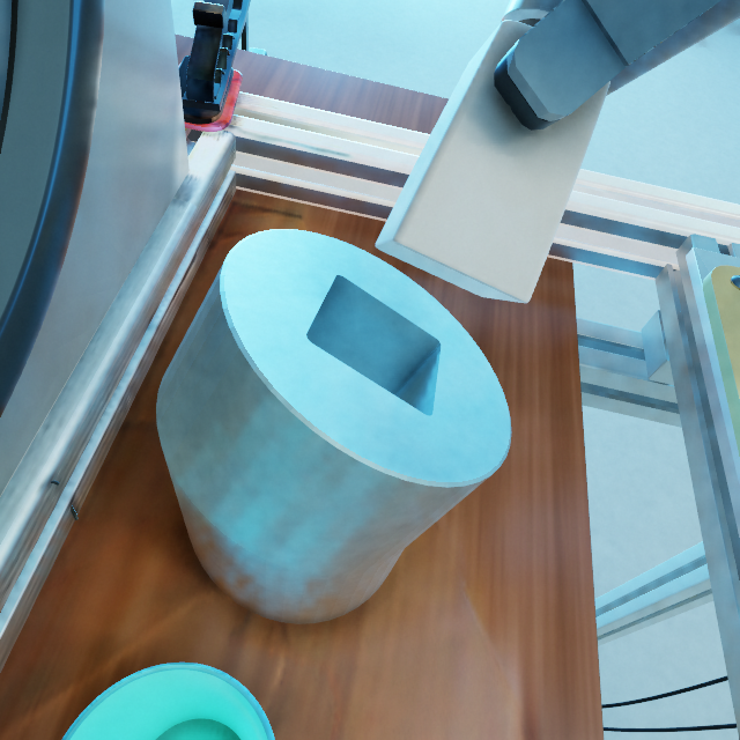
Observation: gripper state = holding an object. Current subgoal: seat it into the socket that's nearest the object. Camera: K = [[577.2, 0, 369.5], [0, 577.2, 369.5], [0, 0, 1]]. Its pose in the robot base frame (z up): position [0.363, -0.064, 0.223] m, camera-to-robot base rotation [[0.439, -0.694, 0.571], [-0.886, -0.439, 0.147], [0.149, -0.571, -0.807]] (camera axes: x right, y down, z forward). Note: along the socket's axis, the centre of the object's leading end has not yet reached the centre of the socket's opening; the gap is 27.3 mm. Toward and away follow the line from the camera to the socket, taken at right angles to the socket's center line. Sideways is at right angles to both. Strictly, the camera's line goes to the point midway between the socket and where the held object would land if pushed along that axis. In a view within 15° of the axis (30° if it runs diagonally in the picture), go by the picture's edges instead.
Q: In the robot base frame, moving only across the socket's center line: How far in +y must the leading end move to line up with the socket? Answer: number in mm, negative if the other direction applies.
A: +1.8
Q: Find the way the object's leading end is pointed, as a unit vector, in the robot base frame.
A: [-0.74, -0.03, -0.67]
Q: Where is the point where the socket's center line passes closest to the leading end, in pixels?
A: (438, 269)
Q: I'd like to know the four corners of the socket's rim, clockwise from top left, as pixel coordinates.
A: (337, 272), (441, 341), (432, 418), (304, 338)
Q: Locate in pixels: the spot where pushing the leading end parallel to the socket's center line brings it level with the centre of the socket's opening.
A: (386, 344)
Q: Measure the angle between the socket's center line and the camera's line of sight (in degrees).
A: 60°
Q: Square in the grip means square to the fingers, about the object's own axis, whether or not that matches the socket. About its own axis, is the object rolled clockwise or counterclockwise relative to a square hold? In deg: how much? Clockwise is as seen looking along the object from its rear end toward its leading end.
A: Counterclockwise, 1°
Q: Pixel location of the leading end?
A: (444, 273)
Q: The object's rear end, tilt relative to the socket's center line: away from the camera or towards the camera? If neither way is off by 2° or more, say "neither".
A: Away
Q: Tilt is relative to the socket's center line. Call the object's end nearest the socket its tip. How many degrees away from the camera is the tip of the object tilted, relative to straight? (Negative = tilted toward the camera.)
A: -27°
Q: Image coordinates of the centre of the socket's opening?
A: (381, 340)
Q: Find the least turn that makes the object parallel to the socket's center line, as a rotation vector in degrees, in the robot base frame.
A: [12, -25, -13]
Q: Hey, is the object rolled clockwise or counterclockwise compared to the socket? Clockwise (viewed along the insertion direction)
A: Counterclockwise
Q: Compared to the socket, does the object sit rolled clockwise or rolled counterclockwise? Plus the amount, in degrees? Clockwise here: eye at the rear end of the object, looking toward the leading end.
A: Counterclockwise, 2°
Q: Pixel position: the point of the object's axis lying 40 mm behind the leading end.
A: (510, 126)
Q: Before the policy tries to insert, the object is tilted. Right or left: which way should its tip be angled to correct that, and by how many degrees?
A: Left, 15 degrees
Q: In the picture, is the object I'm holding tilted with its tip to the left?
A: No
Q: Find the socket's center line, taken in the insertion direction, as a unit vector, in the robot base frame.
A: [-0.37, 0.27, -0.89]
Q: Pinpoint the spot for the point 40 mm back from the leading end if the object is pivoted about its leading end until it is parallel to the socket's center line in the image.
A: (553, 140)
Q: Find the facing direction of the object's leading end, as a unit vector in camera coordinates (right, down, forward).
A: [-0.40, 0.91, 0.11]
